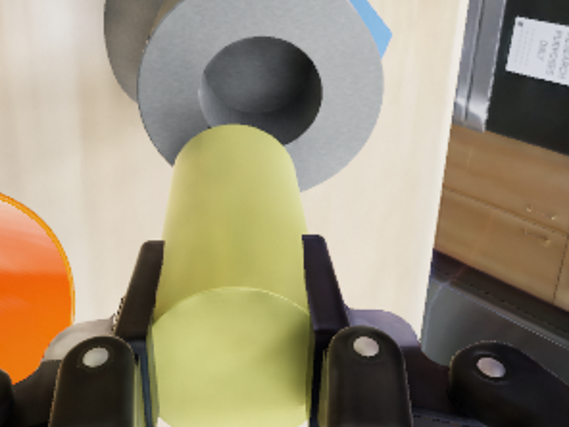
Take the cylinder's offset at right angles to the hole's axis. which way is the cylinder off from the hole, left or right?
left

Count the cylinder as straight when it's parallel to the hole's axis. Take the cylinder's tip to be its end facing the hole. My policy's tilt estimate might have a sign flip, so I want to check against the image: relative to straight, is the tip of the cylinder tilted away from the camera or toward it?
The tip is tilted away from the camera.

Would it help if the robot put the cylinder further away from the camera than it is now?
No

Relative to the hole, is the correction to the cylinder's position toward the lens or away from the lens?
Toward the lens
